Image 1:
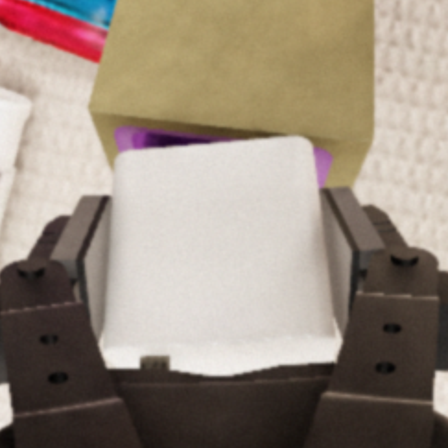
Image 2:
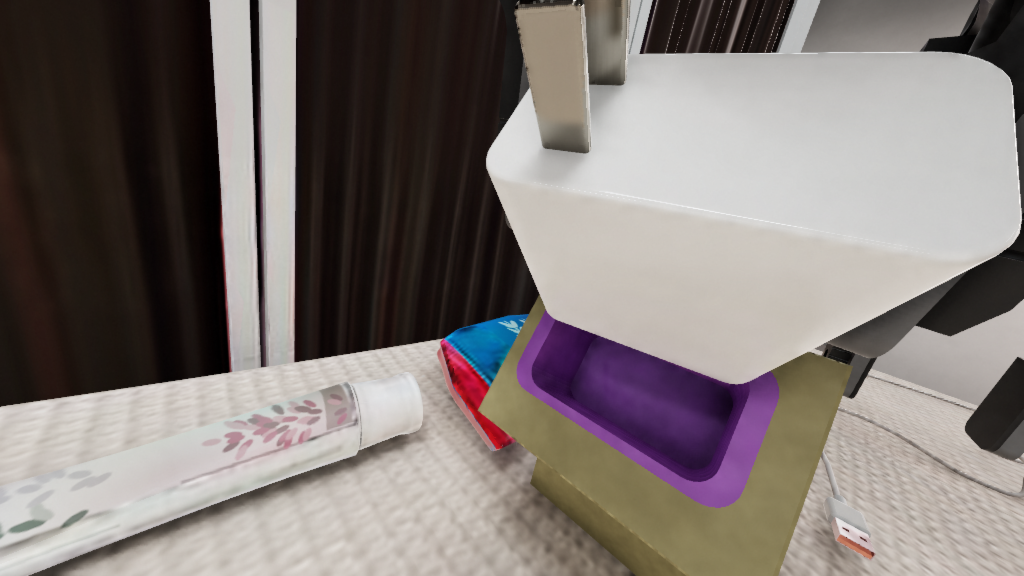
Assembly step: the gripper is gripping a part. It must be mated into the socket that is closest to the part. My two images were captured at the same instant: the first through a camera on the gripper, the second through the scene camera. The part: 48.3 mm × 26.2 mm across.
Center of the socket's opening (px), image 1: (222, 163)
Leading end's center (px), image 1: (216, 171)
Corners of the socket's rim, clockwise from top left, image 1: (128, 130), (316, 151), (305, 191), (140, 172)
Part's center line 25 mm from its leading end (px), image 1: (219, 261)
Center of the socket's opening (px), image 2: (623, 376)
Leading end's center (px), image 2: (648, 300)
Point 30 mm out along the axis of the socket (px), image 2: (595, 351)
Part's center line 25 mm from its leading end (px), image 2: (664, 242)
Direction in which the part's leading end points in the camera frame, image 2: [0.26, 0.45, 0.86]
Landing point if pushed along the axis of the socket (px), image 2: (653, 314)
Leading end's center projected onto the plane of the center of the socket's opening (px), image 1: (221, 133)
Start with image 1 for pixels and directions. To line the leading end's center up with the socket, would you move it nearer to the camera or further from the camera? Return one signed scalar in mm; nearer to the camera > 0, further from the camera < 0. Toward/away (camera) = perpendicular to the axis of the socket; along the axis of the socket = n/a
-19
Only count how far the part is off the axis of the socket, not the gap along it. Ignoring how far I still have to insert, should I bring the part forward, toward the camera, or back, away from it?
I should bring it back.
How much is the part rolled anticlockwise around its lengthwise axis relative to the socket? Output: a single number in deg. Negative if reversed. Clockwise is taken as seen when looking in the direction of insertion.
6
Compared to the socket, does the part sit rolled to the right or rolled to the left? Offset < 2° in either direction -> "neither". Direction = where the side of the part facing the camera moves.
Left
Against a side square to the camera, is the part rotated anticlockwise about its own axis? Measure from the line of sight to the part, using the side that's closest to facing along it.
Yes
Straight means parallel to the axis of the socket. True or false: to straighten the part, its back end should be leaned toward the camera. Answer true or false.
false
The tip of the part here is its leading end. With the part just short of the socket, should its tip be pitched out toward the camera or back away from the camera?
Out toward the camera
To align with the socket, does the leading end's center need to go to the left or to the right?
Right
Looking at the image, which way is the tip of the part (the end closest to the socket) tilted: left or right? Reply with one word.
left
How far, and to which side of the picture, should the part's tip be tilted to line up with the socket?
9° to the right
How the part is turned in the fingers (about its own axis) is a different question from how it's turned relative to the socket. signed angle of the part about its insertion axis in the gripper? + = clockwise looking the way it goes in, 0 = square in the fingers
-6°
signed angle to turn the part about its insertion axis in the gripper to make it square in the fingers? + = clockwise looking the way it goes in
+6°
